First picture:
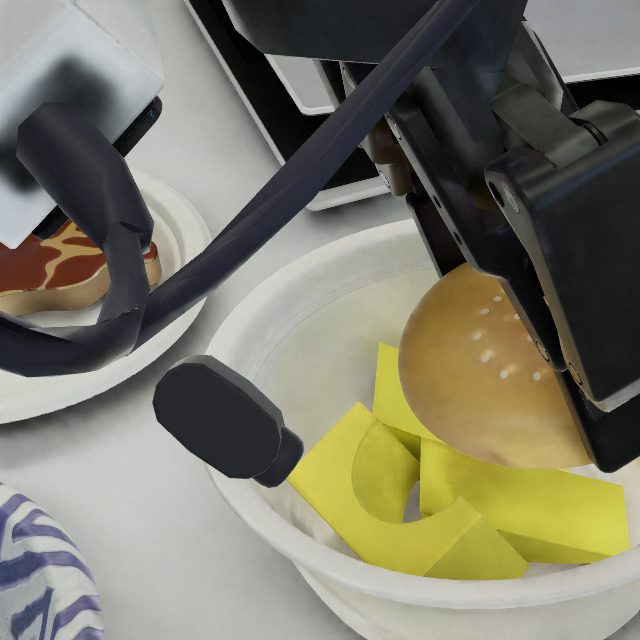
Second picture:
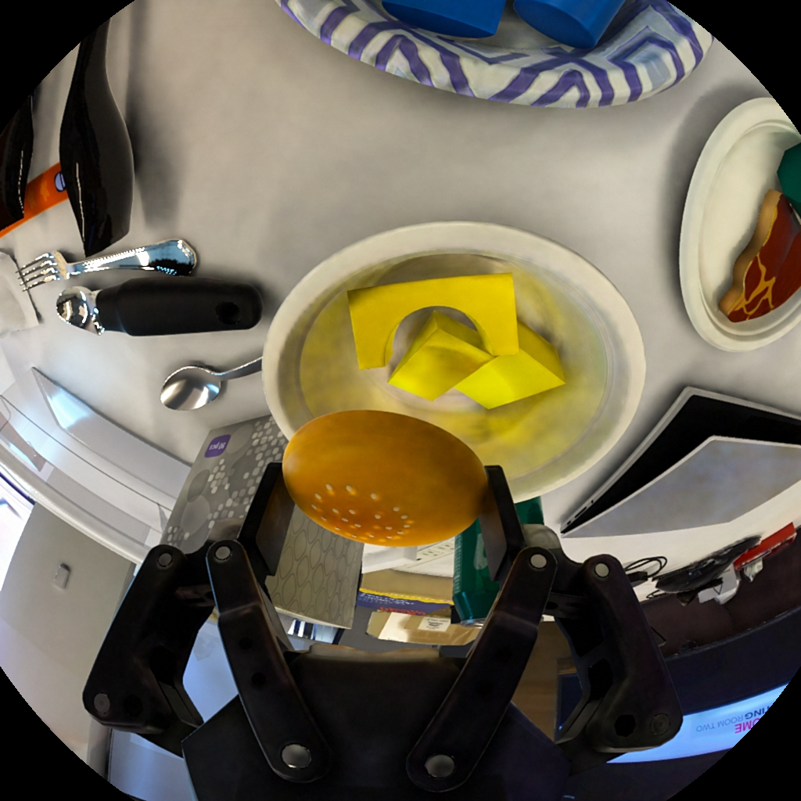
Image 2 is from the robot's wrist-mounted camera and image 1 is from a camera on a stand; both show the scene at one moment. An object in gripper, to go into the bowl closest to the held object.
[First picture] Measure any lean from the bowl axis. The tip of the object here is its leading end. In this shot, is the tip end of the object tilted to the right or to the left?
It's tilted to the right.

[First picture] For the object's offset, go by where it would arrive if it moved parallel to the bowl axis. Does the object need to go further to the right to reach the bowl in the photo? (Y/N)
N

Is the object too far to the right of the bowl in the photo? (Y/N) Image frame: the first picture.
Y

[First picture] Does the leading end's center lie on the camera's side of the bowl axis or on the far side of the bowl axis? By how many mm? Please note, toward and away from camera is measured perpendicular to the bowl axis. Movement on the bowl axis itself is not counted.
Camera's side, 18.6 mm

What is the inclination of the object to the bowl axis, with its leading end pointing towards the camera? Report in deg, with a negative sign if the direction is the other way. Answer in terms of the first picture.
-1.5
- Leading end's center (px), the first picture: (548, 364)
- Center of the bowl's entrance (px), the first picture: (476, 382)
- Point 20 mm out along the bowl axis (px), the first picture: (475, 325)
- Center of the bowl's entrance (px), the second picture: (455, 423)
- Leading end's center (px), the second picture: (384, 479)
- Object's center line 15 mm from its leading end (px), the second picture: (379, 515)
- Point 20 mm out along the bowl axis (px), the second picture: (455, 467)
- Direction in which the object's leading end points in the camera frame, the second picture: [0.10, -0.69, 0.72]
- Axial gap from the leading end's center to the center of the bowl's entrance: 22.9 mm
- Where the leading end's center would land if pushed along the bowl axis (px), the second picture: (391, 431)
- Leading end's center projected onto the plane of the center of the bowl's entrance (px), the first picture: (547, 430)

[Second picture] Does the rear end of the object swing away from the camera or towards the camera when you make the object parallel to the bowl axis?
Away

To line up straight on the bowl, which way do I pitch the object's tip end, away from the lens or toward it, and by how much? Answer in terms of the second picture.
Toward the lens, 2.7°

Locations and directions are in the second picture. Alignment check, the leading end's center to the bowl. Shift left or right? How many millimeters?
Right, 25.1 mm

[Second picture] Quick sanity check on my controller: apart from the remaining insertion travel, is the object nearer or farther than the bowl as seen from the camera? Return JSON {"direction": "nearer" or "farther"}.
{"direction": "farther"}
